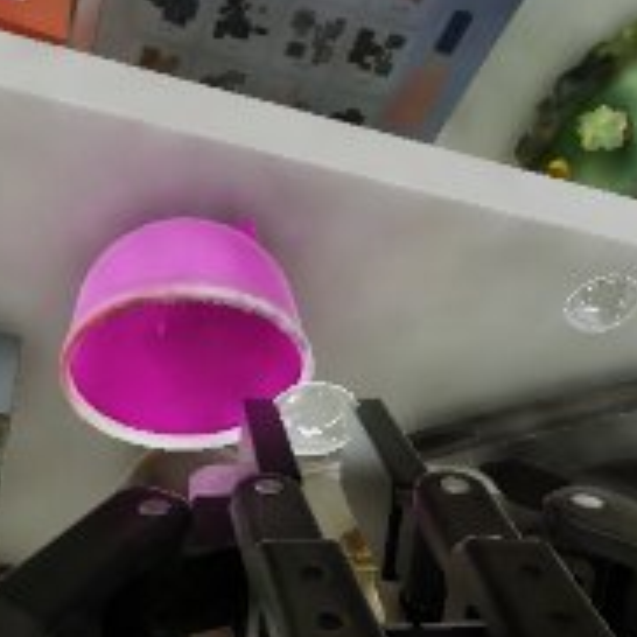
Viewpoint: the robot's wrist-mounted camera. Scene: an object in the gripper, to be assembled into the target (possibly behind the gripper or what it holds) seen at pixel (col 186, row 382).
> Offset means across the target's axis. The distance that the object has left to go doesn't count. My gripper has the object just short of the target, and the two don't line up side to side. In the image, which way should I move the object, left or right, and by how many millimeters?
Left, 27 mm
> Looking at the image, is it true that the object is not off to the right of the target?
No
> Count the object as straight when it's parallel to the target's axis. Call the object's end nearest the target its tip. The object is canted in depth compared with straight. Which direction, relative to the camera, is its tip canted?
Away from the camera
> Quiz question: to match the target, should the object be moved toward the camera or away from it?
Away from it
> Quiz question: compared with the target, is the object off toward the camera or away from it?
Toward it
